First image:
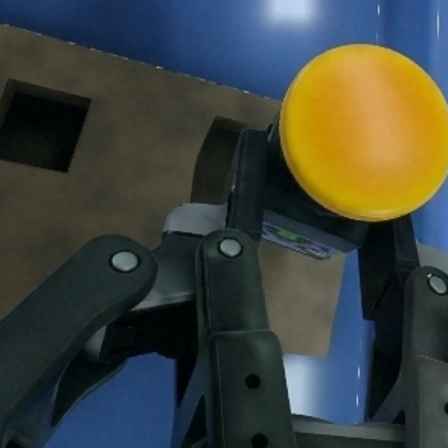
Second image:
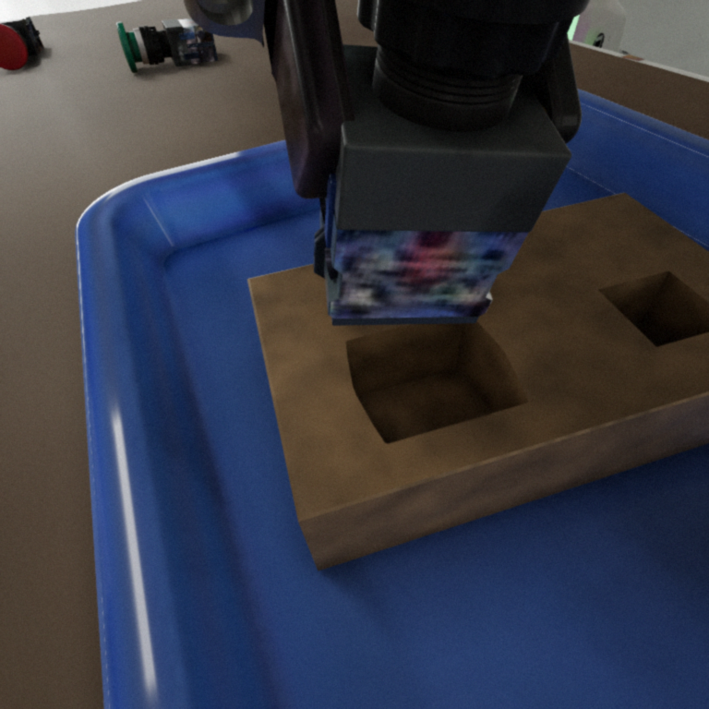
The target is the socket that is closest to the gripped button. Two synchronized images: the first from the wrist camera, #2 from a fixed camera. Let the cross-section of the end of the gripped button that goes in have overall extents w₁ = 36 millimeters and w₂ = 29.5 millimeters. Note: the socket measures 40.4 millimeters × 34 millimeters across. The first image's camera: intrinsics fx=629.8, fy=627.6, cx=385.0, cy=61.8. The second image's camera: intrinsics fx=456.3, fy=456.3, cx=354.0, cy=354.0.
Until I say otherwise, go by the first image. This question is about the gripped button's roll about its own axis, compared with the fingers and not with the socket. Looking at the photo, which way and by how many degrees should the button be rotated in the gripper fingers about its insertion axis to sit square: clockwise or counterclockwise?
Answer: counterclockwise, 10.1°

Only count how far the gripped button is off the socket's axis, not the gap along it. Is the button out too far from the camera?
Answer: Yes

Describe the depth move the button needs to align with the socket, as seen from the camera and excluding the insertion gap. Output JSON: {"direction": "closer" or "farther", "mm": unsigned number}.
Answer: {"direction": "closer", "mm": 4.4}

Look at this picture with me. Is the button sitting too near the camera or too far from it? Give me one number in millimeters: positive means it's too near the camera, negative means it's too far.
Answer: -4.4 mm

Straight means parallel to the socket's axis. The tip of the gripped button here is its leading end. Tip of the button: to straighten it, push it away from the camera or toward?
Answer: Toward

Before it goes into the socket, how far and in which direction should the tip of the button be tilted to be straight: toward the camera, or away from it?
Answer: 4.2° toward the camera

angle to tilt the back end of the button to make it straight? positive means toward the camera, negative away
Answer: -4.2°

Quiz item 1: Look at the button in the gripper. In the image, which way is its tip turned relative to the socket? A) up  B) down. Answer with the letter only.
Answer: B

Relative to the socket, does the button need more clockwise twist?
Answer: No.

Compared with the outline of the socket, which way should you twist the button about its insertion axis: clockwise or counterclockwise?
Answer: Twist it counterclockwise.

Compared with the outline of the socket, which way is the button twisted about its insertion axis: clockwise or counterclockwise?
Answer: It's twisted clockwise.

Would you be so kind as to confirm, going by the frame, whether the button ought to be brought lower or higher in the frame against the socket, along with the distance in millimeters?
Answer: Higher, 9.1 mm

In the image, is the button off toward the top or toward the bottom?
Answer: Bottom

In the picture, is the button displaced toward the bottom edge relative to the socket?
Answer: Yes
